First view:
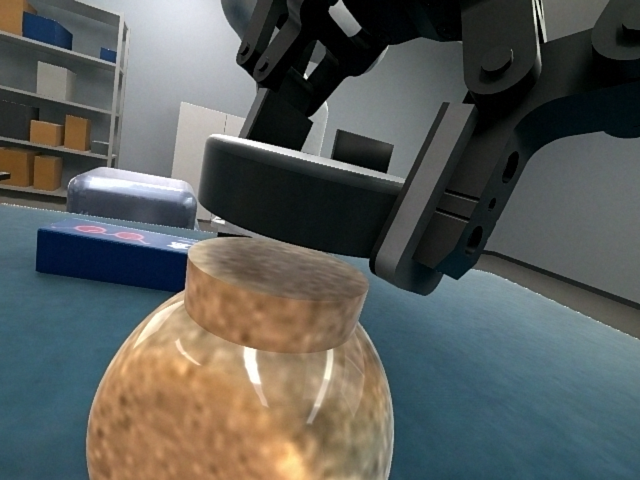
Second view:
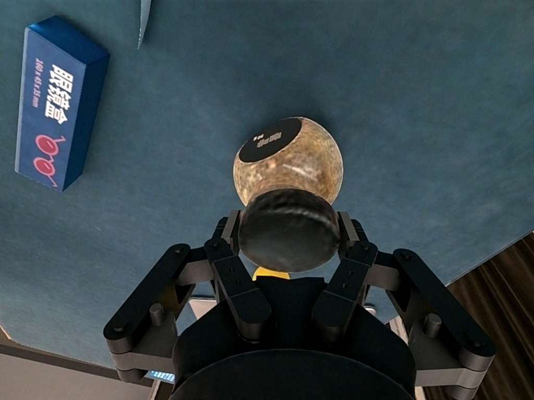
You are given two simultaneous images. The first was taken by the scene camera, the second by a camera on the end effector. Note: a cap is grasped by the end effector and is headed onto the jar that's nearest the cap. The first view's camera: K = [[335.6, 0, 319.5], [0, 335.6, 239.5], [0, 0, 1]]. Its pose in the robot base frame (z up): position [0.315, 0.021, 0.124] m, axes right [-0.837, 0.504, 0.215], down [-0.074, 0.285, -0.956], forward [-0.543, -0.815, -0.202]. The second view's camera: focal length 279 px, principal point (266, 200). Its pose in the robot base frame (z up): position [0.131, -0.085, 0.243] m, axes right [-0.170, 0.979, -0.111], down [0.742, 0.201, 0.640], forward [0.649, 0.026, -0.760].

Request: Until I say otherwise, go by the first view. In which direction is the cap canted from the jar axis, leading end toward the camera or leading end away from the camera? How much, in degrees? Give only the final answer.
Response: Away, 3.3 degrees
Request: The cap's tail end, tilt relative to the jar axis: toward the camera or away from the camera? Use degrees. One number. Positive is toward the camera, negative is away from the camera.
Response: 3.3
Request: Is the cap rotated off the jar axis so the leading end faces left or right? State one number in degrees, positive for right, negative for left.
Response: -1.1
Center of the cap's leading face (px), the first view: (312, 217)
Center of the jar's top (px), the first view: (282, 262)
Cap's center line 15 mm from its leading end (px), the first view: (324, 167)
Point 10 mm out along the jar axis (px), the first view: (288, 231)
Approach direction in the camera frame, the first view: [-0.21, 0.96, 0.20]
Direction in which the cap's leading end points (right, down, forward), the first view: [-0.24, 0.94, 0.26]
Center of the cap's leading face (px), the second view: (288, 225)
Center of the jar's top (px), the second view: (283, 214)
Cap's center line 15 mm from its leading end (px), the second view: (288, 242)
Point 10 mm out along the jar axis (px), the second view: (282, 223)
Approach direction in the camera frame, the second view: [0.11, -0.64, 0.76]
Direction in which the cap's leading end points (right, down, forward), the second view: [0.05, -0.66, 0.75]
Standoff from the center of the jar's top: 15.6 mm
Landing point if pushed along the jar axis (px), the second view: (289, 210)
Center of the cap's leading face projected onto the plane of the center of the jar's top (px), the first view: (302, 267)
